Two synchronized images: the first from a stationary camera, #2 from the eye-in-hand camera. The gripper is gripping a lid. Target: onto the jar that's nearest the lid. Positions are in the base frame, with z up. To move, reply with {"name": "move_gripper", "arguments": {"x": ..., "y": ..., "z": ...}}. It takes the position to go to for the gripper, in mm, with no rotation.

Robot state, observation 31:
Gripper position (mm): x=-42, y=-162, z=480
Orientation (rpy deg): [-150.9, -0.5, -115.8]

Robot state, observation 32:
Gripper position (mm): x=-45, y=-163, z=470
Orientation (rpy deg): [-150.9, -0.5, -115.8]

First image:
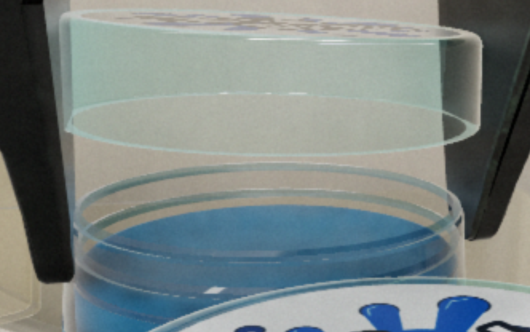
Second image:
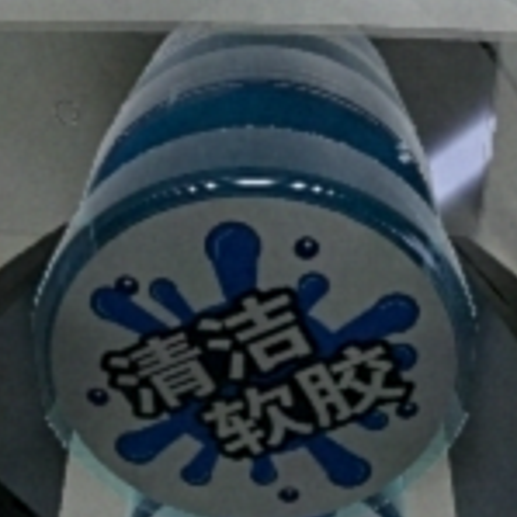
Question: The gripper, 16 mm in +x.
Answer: {"name": "move_gripper", "arguments": {"x": -29, "y": -163, "z": 470}}
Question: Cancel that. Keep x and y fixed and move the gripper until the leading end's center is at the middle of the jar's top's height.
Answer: {"name": "move_gripper", "arguments": {"x": -45, "y": -163, "z": 456}}
